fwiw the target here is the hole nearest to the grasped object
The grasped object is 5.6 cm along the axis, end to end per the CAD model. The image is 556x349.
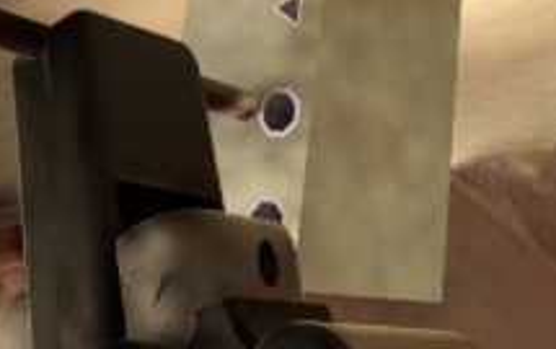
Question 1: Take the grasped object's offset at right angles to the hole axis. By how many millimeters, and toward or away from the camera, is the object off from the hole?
4.9 mm away from the camera.
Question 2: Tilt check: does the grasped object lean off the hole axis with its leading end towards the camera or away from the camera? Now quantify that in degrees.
Towards, 2°
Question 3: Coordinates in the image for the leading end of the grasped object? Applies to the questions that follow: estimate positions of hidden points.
[245, 106]
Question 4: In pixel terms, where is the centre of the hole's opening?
[279, 111]
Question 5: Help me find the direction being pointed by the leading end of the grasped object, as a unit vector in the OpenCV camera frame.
[0.61, 0.32, 0.72]
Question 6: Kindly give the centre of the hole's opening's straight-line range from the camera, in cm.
14.8 cm
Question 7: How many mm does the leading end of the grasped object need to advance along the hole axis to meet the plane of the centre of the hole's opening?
1.5 mm
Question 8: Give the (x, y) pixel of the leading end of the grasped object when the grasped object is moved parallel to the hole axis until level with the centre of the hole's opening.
[252, 108]
